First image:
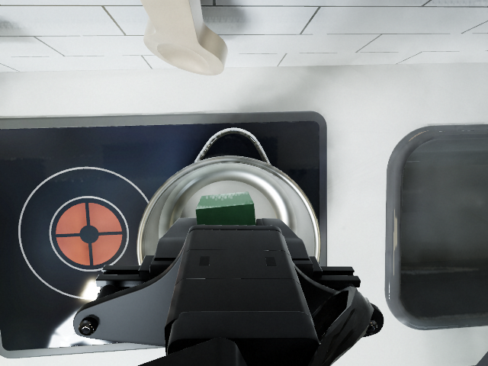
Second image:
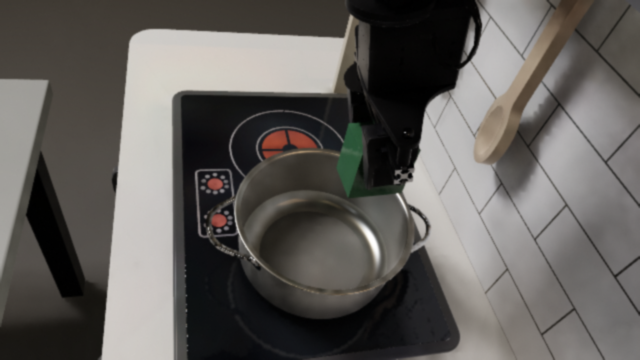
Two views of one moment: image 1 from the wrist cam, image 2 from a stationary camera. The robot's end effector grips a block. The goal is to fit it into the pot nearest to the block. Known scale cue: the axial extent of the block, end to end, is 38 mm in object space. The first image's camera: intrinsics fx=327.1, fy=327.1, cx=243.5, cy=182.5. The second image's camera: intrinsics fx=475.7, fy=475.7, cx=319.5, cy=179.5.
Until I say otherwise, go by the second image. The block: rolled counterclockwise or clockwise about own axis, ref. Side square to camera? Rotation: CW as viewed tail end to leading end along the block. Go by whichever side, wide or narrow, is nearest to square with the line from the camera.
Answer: counterclockwise
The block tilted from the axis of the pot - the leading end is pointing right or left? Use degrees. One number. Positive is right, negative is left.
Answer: 1
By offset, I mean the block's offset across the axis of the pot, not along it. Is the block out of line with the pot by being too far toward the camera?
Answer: No
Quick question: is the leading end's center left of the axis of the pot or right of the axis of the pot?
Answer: right
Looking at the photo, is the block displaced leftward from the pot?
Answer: No
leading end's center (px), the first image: (227, 225)
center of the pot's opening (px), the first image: (230, 248)
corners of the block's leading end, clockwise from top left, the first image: (201, 195), (248, 191), (253, 253), (207, 258)
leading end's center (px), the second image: (368, 180)
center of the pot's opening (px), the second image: (326, 212)
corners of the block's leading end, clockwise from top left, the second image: (336, 167), (387, 163), (401, 193), (348, 198)
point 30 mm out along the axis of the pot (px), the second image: (336, 182)
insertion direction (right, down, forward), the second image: [-0.18, 0.66, 0.73]
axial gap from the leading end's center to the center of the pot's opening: 2.9 cm
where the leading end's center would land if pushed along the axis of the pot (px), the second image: (357, 208)
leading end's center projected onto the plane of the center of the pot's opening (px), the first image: (226, 215)
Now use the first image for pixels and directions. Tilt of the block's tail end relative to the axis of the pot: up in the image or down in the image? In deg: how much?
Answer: 1 deg down
